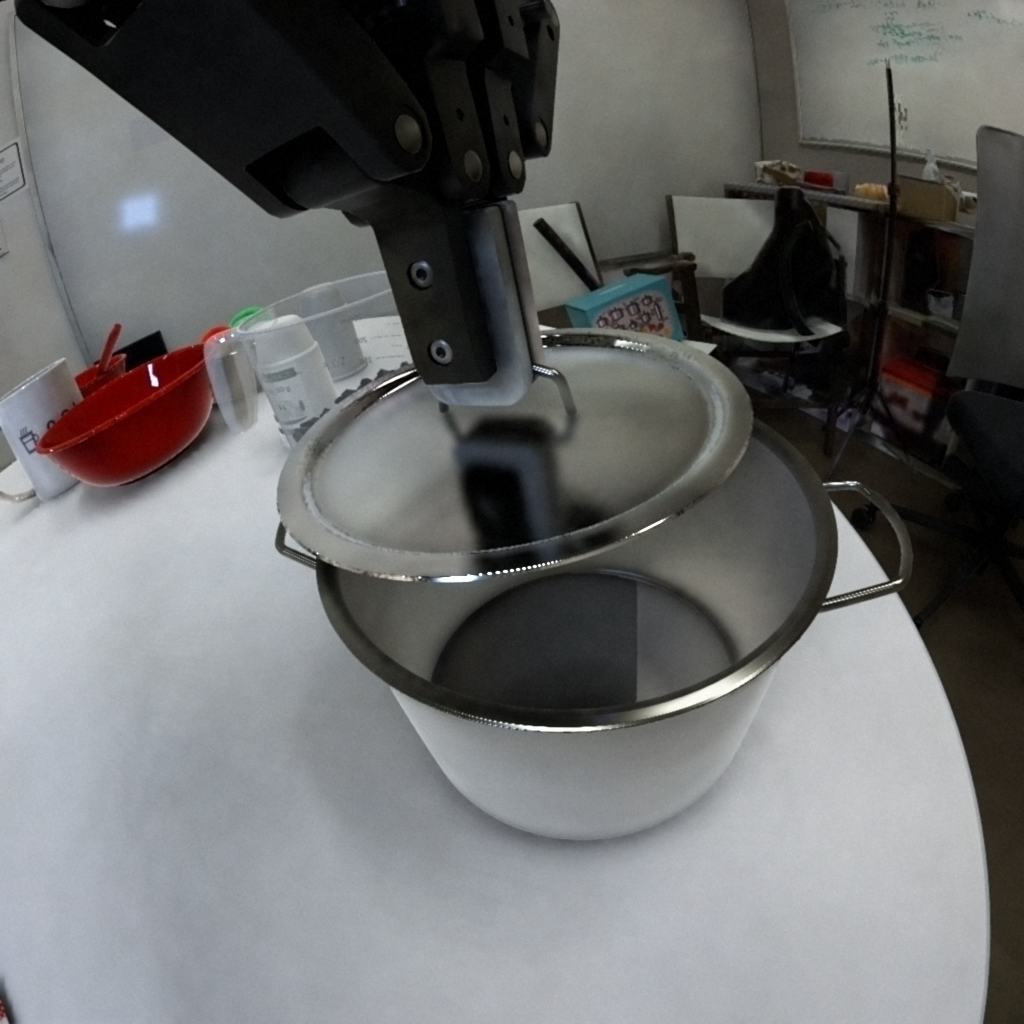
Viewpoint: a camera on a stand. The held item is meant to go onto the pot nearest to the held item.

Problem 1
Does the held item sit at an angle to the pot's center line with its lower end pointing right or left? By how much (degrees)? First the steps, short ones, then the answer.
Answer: Lower end at [506, 419]
10 mm back along its center line: [496, 376]
If it were straight, that would be at [499, 376]
The difference has a component of 2.7 px left
At about 4.95 px/mm, that's 2.7 / 4.95 = 0.5 mm
Its back end leans asin(0.5 / 10) = 3° that way, so its lower end points right
Answer: Right, 3 deg
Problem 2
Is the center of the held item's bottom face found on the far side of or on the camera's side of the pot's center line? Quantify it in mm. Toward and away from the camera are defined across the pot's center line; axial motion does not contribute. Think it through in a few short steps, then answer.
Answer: Lower end at [506, 419], pot at [571, 485]
Gap along the axis ≈ 4.7 mm
Pushed straight on, it lands at [509, 438]
Its miss has a component of 53.9 px away from the camera
Scale that way ≈ 2.66 px/mm
Offset = 53.9 / 2.66 = 20.3 mm
Answer: Far side, 20.3 mm
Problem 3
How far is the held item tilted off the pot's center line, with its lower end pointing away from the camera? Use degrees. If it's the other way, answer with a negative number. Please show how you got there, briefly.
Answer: Lower end at [506, 419]
10 mm back along its center line: [496, 376]
If it were straight, that would be at [499, 376]
The difference has a component of 0.2 px away from the camera
At about 1.84 px/mm, that's 0.2 / 1.84 = 0.1 mm
Its back end leans asin(0.1 / 10) = 1° that way, so its lower end points towards the camera
Answer: -1
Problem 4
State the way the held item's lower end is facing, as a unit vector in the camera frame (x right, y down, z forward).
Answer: [0.19, 0.78, 0.59]
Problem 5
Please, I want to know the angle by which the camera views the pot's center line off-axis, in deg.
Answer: 55 deg
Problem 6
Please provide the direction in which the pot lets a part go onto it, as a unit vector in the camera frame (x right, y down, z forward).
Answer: [0.14, 0.78, 0.61]
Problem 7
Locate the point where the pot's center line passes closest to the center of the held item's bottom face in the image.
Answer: [569, 463]
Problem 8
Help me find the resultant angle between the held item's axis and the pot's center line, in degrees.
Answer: 3 deg
